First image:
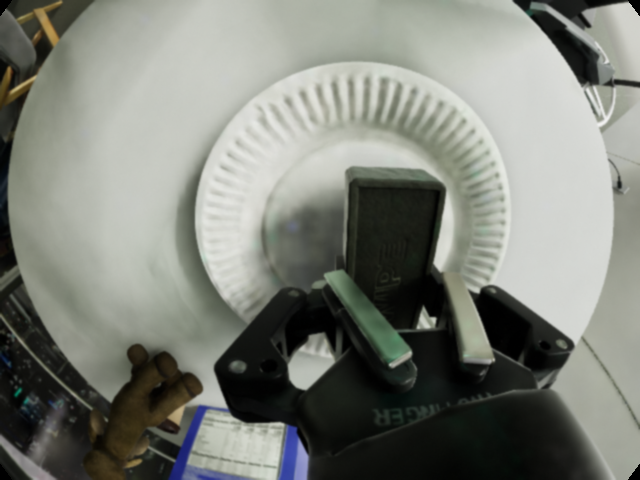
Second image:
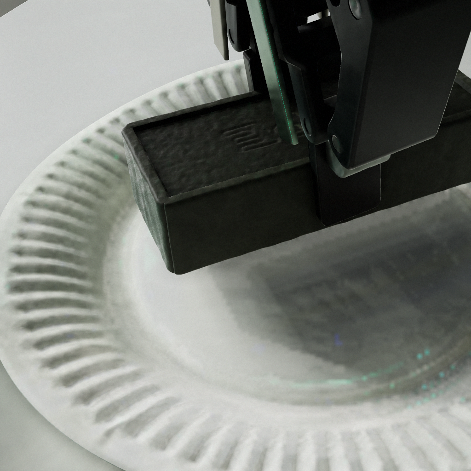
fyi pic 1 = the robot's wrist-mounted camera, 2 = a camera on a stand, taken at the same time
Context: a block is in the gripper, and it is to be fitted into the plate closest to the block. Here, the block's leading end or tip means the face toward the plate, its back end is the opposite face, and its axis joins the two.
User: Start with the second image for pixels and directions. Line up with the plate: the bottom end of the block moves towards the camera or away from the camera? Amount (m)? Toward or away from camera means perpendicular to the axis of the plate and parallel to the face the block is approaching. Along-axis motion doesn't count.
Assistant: 0.0097 m towards

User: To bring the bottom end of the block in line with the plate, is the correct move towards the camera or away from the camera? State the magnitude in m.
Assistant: 0.0097 m towards

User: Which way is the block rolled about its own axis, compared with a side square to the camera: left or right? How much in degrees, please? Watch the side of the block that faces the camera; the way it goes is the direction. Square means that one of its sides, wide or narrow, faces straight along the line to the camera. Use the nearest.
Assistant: 28° right

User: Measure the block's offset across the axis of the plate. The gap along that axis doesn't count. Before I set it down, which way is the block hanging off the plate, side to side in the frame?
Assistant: Right

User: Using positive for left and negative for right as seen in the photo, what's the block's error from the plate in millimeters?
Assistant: -3.9 mm
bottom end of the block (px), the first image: (379, 261)
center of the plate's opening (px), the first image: (368, 246)
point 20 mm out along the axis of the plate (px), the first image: (372, 262)
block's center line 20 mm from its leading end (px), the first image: (384, 279)
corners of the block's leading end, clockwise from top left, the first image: (344, 165), (428, 168), (400, 328), (339, 329)
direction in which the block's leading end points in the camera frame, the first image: [0.04, -0.45, 0.89]
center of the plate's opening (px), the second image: (298, 214)
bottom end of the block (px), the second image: (309, 185)
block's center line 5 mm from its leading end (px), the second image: (310, 174)
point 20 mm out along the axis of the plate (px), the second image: (299, 172)
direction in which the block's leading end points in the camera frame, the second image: [0.05, 0.73, 0.69]
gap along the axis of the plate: 0.0062 m
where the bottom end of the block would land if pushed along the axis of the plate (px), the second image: (309, 198)
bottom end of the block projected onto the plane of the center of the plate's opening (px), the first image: (378, 257)

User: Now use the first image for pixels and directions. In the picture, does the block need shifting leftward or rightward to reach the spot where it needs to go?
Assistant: It needs shifting leftward.

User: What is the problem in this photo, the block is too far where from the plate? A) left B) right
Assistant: B
